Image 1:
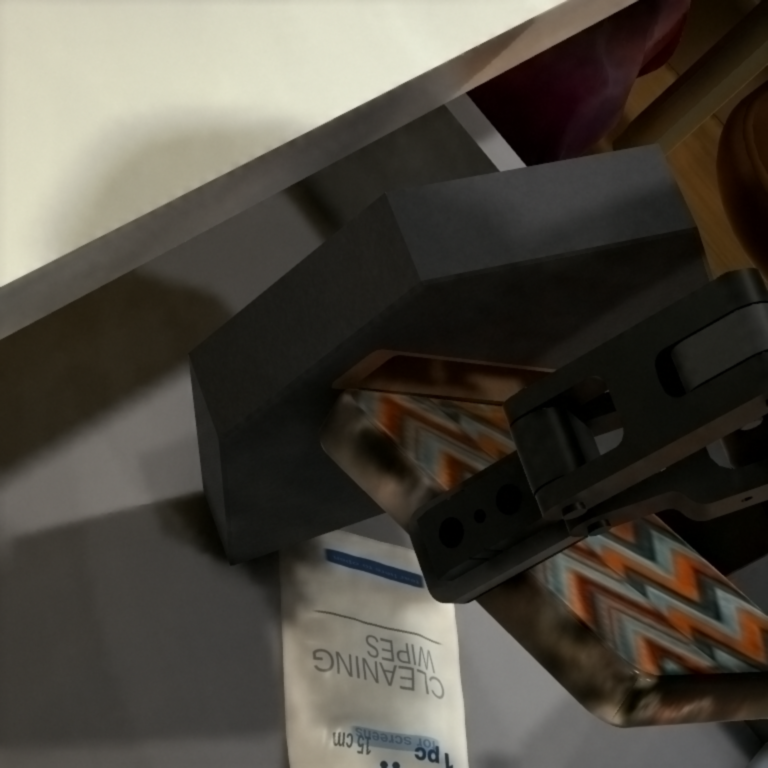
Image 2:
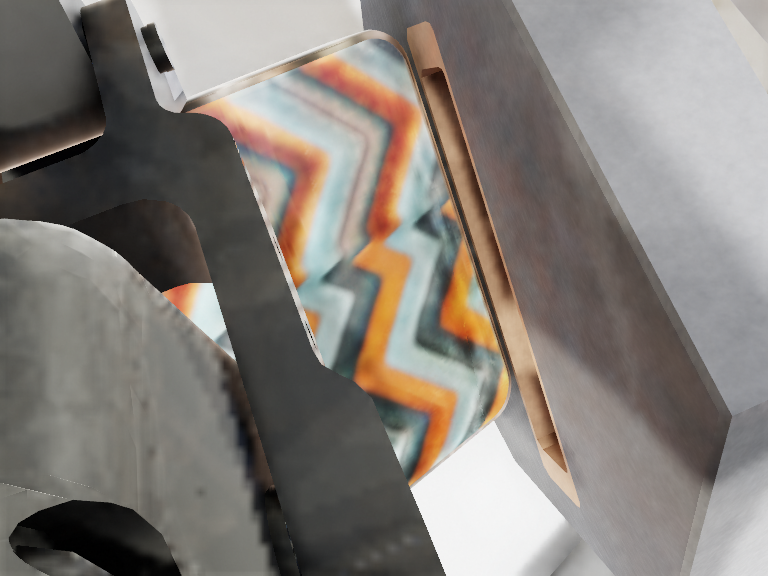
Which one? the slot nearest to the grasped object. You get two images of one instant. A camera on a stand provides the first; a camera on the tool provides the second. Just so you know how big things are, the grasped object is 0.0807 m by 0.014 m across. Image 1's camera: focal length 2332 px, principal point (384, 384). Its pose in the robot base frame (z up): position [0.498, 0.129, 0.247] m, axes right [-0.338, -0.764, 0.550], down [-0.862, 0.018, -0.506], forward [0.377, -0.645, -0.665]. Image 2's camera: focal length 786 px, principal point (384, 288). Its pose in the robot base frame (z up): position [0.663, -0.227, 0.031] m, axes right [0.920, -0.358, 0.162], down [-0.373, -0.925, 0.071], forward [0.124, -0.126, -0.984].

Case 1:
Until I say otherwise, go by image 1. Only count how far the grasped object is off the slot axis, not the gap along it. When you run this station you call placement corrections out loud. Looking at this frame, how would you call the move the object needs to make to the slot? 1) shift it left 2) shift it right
2
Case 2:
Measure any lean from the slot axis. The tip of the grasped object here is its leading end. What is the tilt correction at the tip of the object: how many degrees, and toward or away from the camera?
14° toward the camera
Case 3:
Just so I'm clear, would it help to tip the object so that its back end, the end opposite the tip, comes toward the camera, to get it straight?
No
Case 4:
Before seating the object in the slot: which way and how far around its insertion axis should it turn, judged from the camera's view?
counterclockwise 2°
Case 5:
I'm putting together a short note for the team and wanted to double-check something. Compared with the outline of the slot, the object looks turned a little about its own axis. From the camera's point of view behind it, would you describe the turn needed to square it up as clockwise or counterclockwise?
Counterclockwise
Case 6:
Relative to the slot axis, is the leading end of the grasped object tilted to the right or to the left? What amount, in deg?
left, 21 degrees
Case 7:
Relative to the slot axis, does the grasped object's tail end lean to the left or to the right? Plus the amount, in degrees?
right, 21 degrees
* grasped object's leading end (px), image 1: (426, 419)
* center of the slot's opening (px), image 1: (486, 382)
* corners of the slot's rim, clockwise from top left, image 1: (352, 386), (395, 354), (607, 378), (566, 407)
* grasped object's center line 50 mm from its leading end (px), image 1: (562, 546)
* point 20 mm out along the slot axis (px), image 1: (516, 455)
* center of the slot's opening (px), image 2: (496, 279)
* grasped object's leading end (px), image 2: (442, 225)
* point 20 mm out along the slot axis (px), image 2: (399, 319)
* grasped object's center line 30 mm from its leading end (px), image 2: (327, 294)
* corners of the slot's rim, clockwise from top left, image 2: (418, 69), (441, 66), (569, 476), (538, 445)
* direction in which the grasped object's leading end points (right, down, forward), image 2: [0.73, -0.46, 0.51]
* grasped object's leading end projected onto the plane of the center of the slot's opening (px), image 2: (458, 219)
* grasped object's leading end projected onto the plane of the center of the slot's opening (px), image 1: (421, 407)
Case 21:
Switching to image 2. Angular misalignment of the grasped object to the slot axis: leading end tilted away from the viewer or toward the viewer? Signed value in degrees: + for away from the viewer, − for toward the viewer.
+24
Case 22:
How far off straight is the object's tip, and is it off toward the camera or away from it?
24°, away from the camera
